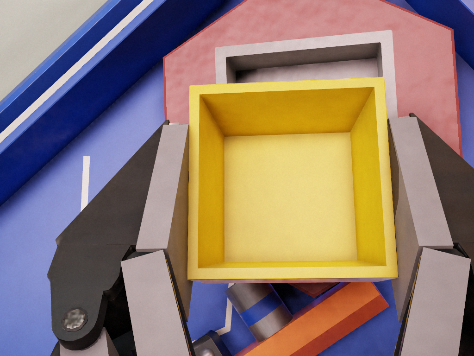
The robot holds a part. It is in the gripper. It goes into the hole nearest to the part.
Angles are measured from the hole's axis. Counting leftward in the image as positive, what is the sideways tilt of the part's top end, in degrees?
-5°
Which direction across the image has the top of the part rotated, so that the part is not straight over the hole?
Right
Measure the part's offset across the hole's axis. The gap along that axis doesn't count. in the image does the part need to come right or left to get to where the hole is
right
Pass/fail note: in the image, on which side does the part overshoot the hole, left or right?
Left
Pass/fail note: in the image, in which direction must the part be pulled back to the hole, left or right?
Right
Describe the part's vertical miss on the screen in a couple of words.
Too far down
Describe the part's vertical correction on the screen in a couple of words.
Move it up
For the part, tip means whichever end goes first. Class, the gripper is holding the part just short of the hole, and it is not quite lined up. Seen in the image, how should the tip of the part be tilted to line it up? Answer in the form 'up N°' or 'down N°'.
up 9°
